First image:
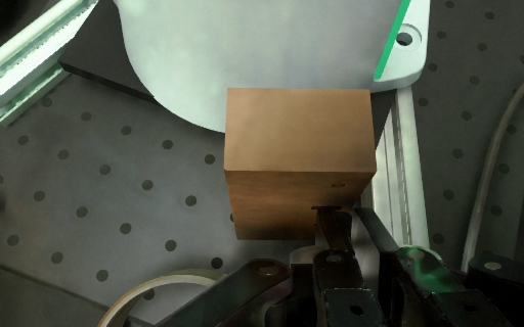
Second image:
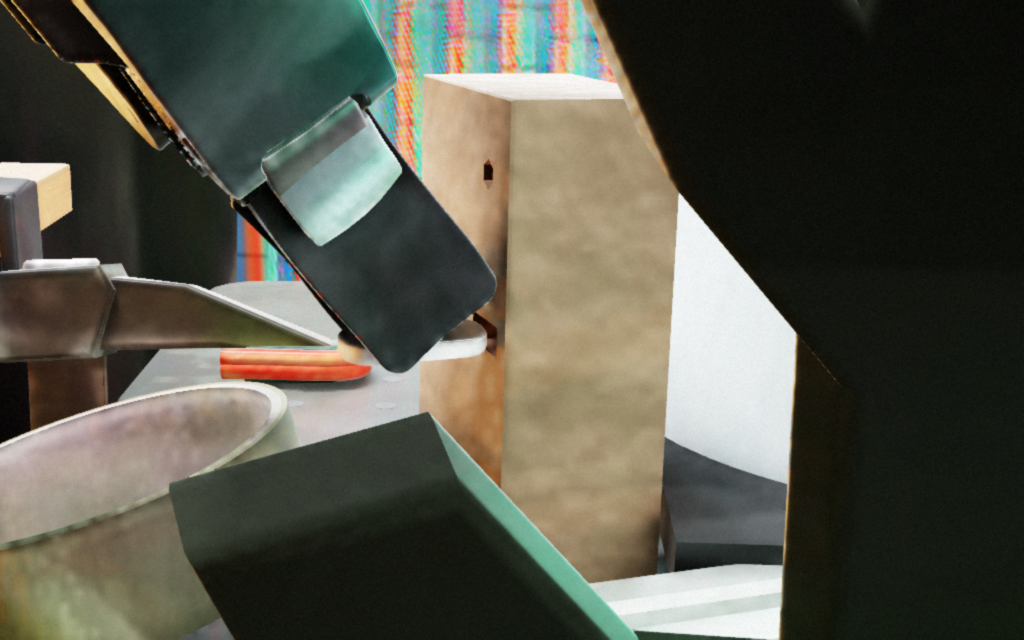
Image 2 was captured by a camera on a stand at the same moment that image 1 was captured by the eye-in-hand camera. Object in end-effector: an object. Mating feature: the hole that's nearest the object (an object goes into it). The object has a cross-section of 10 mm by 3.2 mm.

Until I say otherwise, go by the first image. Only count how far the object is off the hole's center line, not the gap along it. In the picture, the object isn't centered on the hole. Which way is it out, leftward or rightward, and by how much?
Rightward, 5 mm
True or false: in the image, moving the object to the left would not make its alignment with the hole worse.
True
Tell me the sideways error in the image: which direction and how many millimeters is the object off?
Right, 5 mm
